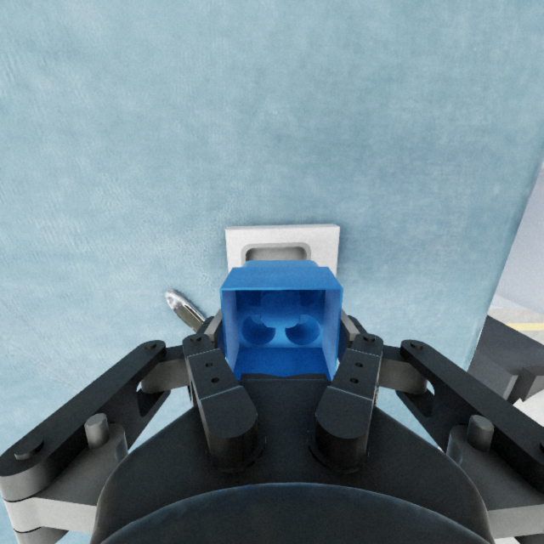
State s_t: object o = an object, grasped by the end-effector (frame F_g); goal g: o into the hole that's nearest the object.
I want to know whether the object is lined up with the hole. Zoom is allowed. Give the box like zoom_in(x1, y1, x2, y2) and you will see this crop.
zoom_in(210, 240, 360, 390)
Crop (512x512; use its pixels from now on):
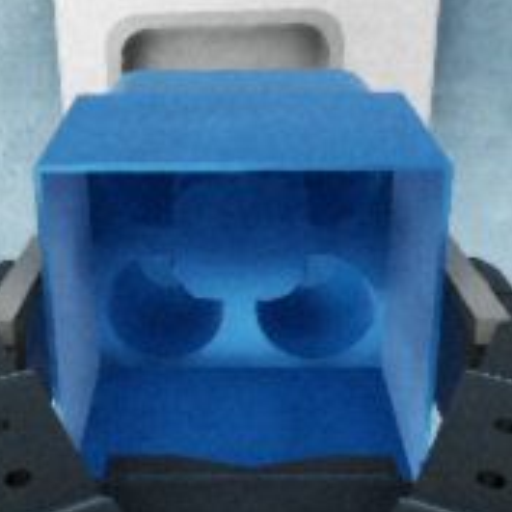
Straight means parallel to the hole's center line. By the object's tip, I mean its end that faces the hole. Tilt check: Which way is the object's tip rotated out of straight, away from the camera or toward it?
The tip is rotated 2.2° away from the camera.
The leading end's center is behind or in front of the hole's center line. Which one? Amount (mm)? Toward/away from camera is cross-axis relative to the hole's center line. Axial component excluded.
in front, 5.8 mm
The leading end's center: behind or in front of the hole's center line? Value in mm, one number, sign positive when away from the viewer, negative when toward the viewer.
-5.8
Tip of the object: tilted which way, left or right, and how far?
5.4° to the right
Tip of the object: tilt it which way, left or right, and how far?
5.4° to the left
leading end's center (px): (238, 194)
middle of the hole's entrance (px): (226, 125)
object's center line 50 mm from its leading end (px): (241, 318)
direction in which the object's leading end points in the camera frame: [0.02, -0.32, 0.95]
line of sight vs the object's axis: 24.5 degrees
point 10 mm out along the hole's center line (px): (229, 137)
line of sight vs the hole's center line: 21.1 degrees
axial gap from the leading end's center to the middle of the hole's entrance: 59.0 mm
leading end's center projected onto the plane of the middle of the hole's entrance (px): (216, 108)
